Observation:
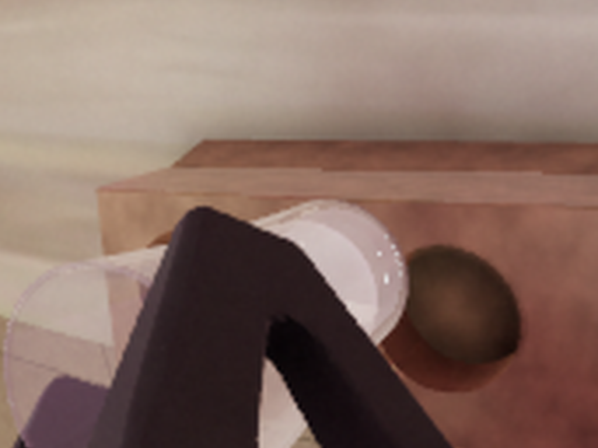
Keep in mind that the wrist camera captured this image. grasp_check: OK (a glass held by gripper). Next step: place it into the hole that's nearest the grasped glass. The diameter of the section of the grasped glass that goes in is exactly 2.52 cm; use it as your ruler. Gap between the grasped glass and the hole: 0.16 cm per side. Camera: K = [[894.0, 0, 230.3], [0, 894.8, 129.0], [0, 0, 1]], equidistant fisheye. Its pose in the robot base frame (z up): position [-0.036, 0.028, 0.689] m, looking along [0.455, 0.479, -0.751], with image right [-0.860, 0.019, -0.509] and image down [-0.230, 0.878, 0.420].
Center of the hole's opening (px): (445, 321)
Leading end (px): (338, 273)
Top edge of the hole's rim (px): (450, 246)
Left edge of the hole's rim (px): (373, 307)
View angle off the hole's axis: 28°
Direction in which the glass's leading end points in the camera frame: [0.52, -0.14, 0.84]
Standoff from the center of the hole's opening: 26.7 mm
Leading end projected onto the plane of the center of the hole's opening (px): (404, 231)
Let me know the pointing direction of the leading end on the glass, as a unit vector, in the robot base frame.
[-0.03, 0.29, -0.96]
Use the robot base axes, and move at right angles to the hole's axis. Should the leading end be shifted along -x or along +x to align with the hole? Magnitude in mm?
11.1 mm -x
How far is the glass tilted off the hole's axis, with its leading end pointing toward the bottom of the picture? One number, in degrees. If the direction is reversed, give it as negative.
0
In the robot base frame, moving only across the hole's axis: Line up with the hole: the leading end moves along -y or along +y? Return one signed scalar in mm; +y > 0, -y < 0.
+13.3
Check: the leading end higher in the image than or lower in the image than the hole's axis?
Higher
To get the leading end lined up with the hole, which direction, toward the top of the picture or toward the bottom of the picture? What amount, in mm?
15.5 mm down
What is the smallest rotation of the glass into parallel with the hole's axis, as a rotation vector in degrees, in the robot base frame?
[0, 1, 0]
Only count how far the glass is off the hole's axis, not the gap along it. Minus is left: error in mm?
-8.9 mm
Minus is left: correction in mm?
8.9 mm
